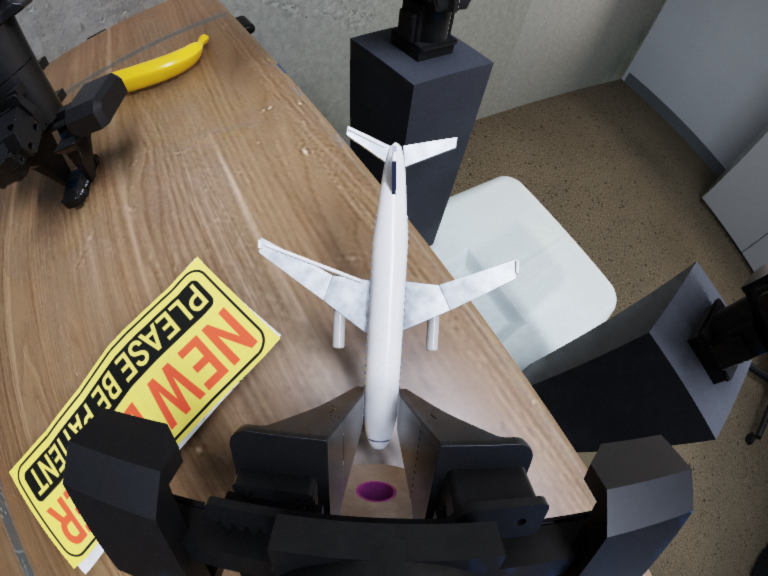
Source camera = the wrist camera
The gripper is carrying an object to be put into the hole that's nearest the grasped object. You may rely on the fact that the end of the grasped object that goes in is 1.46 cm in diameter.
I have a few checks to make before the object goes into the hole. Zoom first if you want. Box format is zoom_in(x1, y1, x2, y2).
zoom_in(300, 340, 500, 540)
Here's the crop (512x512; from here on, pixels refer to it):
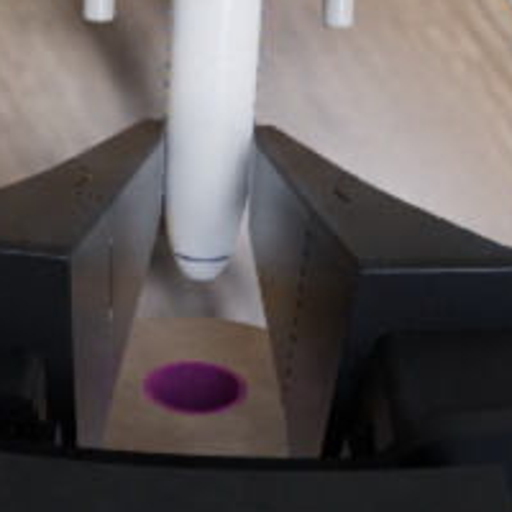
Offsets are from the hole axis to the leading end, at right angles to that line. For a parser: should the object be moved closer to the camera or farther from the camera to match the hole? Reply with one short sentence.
It should be moved farther from the camera.
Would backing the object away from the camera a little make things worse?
No
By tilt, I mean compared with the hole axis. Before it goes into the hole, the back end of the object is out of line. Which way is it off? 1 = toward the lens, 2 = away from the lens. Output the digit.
2
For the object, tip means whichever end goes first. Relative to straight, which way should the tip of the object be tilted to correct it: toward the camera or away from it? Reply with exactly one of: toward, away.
away
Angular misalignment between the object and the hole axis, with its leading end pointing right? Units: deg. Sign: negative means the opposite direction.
+1
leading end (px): (199, 280)
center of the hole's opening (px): (195, 386)
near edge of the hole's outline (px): (193, 411)
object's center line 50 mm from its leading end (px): (212, 13)
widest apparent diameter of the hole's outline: 91 px
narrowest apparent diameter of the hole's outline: 47 px
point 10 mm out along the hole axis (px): (197, 344)
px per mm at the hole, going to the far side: 2.7
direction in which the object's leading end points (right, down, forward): [-0.05, 1.00, -0.03]
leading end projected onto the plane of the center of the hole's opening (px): (192, 394)
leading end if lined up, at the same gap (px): (202, 273)
